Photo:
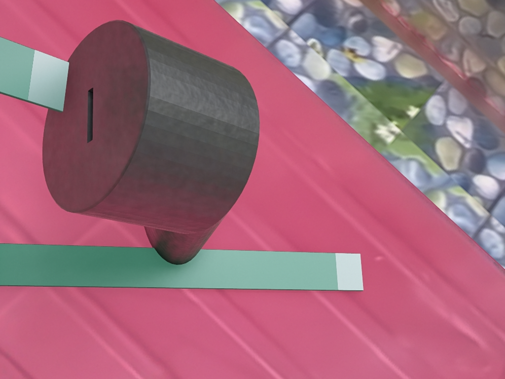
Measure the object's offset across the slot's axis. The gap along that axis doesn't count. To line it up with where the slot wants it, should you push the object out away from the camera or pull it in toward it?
Pull in
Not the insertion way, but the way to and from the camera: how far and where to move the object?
7.2 mm closer to the camera
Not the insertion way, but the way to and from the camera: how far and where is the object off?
7.2 mm too far from the camera
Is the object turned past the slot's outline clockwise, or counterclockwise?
clockwise
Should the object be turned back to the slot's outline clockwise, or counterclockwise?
counterclockwise
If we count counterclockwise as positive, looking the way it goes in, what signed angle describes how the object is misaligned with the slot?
-9°
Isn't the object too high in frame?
Yes
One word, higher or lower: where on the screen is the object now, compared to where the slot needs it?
higher
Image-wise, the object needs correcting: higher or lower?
Lower
